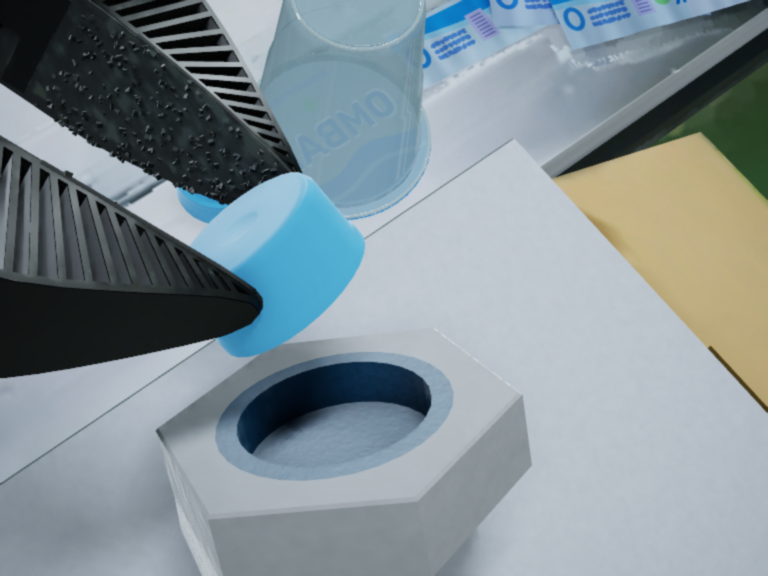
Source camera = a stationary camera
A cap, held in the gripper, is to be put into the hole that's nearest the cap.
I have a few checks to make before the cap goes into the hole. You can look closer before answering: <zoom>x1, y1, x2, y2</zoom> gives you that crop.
<zoom>80, 80, 520, 520</zoom>
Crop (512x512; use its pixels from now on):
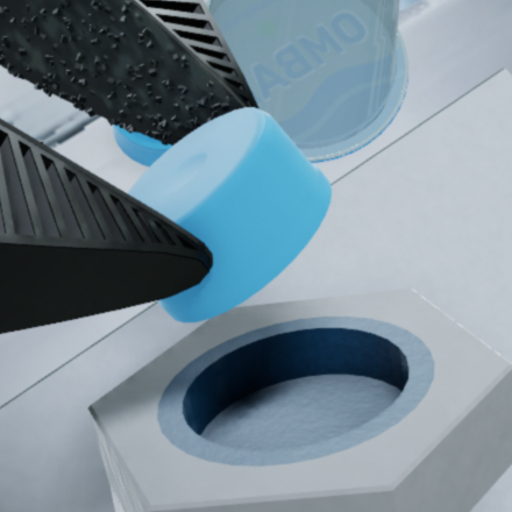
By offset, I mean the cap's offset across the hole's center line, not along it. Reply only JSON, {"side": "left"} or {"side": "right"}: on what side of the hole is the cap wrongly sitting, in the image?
{"side": "left"}
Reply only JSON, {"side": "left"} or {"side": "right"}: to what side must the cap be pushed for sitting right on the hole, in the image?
{"side": "right"}
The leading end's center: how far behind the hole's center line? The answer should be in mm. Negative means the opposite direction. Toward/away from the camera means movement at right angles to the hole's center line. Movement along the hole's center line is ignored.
1.1
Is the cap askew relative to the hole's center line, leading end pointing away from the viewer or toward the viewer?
away
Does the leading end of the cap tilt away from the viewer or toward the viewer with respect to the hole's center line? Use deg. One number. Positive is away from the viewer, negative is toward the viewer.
2
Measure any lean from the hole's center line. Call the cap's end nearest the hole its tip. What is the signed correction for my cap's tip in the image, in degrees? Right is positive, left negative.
-27°
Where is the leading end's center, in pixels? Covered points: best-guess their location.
[247, 245]
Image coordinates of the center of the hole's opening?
[295, 384]
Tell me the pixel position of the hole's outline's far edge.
[283, 332]
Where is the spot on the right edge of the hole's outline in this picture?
[407, 359]
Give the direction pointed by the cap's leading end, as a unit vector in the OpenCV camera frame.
[0.58, 0.69, 0.43]
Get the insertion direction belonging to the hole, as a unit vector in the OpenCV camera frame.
[0.16, 0.90, 0.41]
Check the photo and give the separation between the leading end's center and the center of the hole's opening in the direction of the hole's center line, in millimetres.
26.4 mm
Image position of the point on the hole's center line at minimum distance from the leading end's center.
[265, 244]
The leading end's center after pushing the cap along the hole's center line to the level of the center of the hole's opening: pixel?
[278, 385]
